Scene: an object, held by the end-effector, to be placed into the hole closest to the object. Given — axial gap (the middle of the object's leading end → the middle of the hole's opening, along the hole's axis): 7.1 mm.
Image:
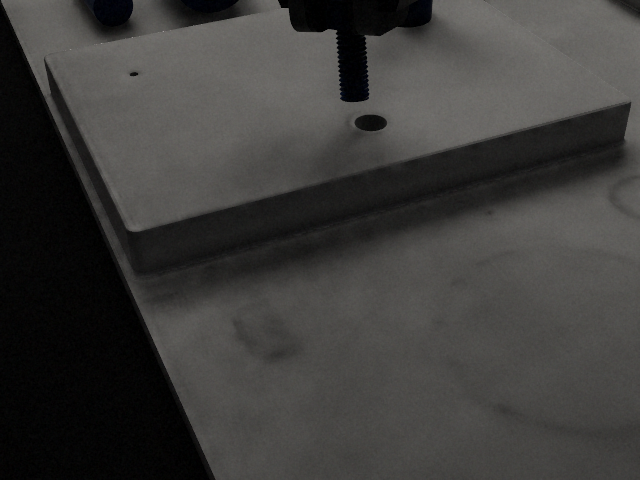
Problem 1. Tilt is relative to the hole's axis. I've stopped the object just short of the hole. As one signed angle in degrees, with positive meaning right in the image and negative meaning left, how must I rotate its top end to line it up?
4°

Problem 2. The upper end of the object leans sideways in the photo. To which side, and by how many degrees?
Left, 4°

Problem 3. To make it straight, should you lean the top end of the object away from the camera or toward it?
toward
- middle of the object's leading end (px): [355, 98]
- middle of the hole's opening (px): [370, 122]
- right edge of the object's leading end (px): [369, 97]
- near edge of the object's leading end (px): [354, 102]
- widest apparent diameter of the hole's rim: 32 px
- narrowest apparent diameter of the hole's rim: 16 px
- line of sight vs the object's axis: 76°
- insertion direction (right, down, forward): [0.01, 0.80, 0.60]
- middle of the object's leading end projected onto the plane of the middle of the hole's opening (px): [354, 121]
